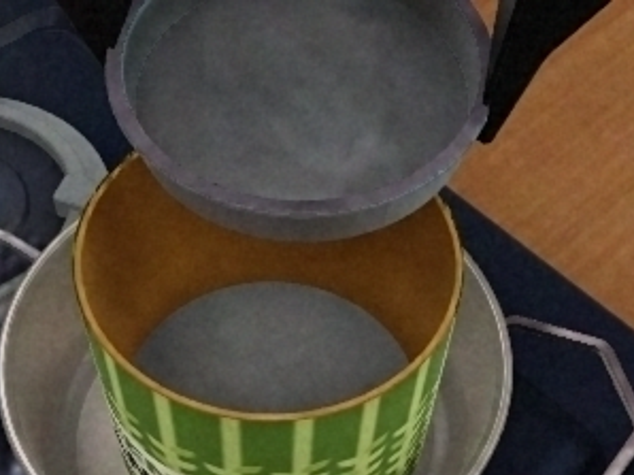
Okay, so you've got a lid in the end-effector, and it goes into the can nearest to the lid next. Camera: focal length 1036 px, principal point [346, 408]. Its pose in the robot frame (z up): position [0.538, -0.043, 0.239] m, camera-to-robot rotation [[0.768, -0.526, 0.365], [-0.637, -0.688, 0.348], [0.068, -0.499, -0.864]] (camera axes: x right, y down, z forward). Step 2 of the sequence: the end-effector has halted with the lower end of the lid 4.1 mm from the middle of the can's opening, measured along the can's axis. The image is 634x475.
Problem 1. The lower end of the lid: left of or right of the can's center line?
Right
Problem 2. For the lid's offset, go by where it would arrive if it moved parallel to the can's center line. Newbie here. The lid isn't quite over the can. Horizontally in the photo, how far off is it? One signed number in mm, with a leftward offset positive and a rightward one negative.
-4.7 mm
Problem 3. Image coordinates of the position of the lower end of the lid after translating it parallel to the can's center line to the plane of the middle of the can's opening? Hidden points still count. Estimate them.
[302, 122]
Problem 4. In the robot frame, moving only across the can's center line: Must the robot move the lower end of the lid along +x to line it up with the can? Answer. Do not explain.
No
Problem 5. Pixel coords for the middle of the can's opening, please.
[270, 251]
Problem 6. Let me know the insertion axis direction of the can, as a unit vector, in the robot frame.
[0.00, 0.00, -1.00]
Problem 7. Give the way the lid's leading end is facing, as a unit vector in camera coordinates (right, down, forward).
[-0.03, 0.46, 0.89]
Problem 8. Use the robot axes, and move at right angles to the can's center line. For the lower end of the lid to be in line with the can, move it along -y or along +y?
-y
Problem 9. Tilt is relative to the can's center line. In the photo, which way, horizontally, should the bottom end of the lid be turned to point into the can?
Left
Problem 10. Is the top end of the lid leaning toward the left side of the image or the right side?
Left side
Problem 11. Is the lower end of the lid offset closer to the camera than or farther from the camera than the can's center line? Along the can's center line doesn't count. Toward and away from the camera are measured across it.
Farther
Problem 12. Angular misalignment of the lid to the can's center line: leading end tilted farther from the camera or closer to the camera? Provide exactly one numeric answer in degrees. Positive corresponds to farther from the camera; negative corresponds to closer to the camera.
3
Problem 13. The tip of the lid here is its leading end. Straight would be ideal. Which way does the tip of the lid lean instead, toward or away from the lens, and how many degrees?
Away from the lens, 3°
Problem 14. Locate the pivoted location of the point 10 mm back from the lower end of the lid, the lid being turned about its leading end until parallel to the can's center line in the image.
[305, 59]
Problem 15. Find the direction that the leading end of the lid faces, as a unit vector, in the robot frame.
[0.06, 0.01, -1.00]
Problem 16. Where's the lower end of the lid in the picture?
[303, 105]
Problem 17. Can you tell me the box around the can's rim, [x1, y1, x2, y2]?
[80, 117, 455, 412]
